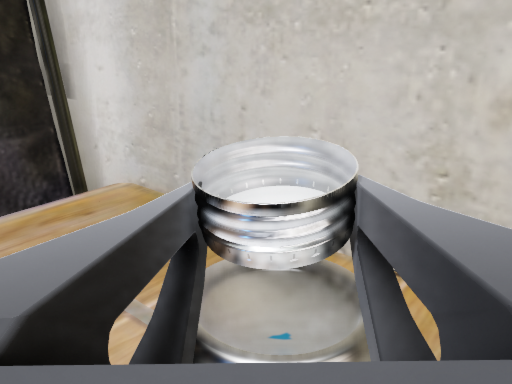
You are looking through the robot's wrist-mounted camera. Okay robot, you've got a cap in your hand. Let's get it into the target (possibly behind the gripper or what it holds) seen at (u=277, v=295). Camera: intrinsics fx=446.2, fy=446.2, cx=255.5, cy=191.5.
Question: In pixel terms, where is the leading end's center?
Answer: (277, 226)

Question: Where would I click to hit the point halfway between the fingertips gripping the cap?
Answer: (276, 200)

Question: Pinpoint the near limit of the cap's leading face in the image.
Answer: (277, 272)

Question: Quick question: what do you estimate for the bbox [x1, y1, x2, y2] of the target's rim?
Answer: [192, 255, 363, 352]

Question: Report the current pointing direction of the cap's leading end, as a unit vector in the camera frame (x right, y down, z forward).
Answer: [0.07, 0.89, 0.45]

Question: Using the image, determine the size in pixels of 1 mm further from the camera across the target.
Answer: 2.1

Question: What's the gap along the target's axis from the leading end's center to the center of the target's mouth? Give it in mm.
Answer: 19.8 mm

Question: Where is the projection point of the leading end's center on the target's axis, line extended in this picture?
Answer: (278, 227)

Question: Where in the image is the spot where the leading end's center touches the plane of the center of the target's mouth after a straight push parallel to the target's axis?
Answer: (276, 294)

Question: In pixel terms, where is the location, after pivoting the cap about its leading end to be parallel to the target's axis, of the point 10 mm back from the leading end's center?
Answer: (277, 189)

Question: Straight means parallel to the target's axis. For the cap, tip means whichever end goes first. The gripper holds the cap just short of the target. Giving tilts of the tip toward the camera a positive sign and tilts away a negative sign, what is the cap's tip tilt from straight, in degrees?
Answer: -7°

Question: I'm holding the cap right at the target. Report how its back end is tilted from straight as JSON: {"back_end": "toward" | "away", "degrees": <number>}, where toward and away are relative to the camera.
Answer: {"back_end": "toward", "degrees": 7}

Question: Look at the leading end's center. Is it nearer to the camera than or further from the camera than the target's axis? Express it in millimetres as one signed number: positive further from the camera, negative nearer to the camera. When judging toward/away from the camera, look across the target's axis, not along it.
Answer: 0.4

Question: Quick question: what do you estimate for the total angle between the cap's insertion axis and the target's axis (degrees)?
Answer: 8°
